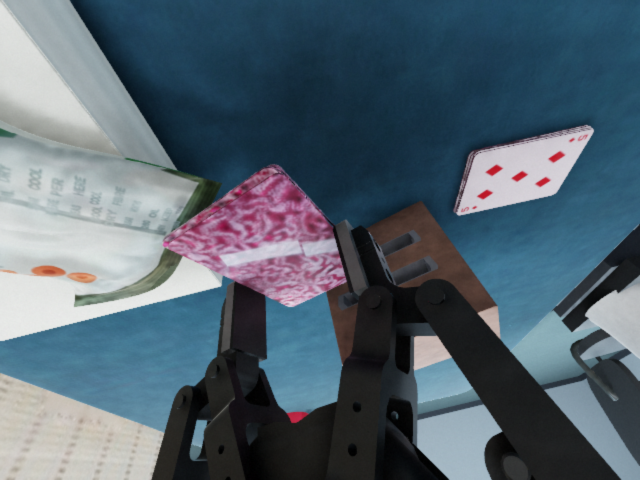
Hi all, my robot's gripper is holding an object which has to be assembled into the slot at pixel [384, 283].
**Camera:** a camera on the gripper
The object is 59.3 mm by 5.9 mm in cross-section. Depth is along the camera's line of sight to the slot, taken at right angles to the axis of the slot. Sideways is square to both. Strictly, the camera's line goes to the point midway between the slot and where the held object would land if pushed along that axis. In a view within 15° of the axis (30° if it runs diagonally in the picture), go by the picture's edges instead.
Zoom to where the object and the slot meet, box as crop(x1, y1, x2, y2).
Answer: crop(140, 90, 460, 410)
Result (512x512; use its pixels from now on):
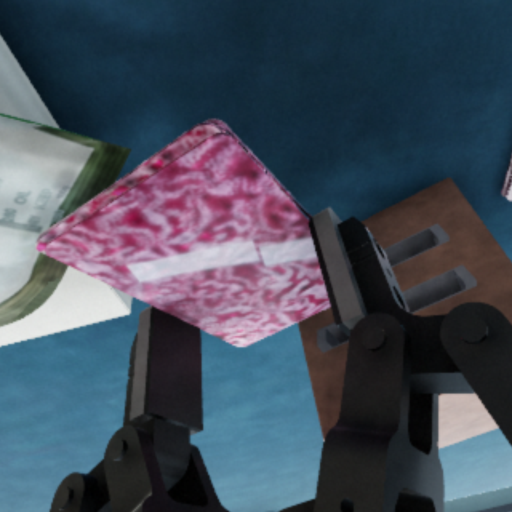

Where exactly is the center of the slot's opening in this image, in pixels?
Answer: (390, 309)

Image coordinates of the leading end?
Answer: (301, 313)

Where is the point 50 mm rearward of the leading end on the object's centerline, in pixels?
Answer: (220, 256)

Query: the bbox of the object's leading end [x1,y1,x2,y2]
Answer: [242, 275, 369, 348]

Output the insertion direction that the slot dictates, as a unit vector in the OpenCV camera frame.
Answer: [0.48, 0.56, 0.68]

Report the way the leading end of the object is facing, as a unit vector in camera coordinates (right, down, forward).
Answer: [0.51, 0.46, 0.73]

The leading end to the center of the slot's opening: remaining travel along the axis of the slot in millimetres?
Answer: 35 mm

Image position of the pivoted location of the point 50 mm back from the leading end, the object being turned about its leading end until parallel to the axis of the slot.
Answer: (226, 239)

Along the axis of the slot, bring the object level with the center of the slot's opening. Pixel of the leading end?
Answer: (338, 349)

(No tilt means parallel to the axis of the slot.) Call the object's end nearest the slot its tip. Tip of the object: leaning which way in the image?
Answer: Right

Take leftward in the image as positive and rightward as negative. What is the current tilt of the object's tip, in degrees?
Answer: -5.1°

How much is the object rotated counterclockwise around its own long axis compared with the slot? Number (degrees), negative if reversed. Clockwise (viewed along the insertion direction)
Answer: -1.3

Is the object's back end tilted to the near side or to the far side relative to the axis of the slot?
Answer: near side

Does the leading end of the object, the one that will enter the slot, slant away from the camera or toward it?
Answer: away
